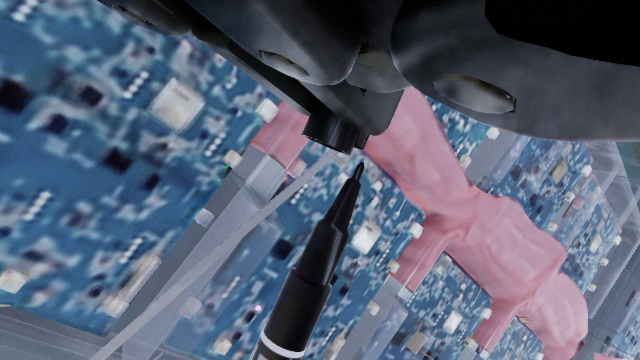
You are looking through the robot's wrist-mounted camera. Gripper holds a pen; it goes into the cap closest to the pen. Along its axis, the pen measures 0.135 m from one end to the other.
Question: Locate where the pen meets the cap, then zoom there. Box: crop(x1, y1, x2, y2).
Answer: crop(270, 120, 460, 310)
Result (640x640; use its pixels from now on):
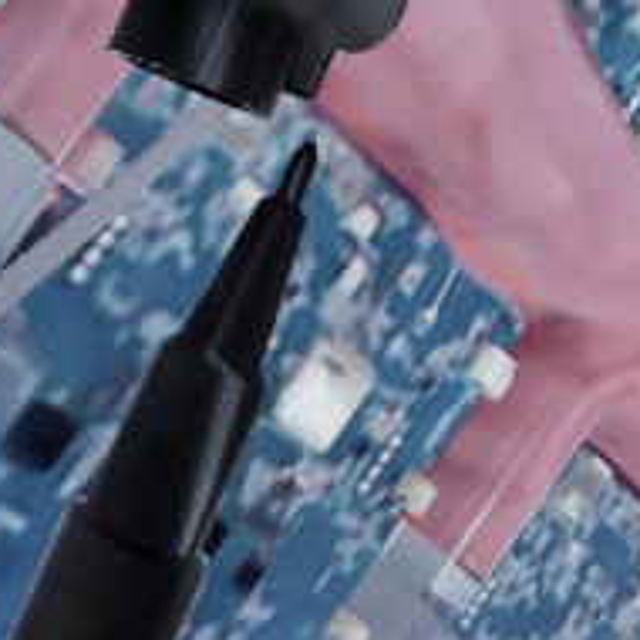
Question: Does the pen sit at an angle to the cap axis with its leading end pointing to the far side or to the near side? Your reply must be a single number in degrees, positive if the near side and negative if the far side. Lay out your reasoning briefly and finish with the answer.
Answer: Leading end at x=313, y=141
30 mm back along its center line: x=115, y=584
If it were straight, that would be at x=119, y=585
The difference has a component of 1.2 px to the near side
At about 5.13 px/mm, that's 1.2 / 5.13 = 0.2 mm
Its back end leans asin(0.2 / 30) = 0° that way
Answer: 0
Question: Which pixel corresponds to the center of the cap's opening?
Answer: x=188, y=83
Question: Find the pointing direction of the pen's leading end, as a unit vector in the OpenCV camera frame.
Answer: [0.41, -0.91, -0.01]
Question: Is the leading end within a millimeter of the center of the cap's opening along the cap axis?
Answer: Yes
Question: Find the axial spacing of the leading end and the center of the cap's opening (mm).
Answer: 0.2
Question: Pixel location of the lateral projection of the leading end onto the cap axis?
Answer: x=187, y=85
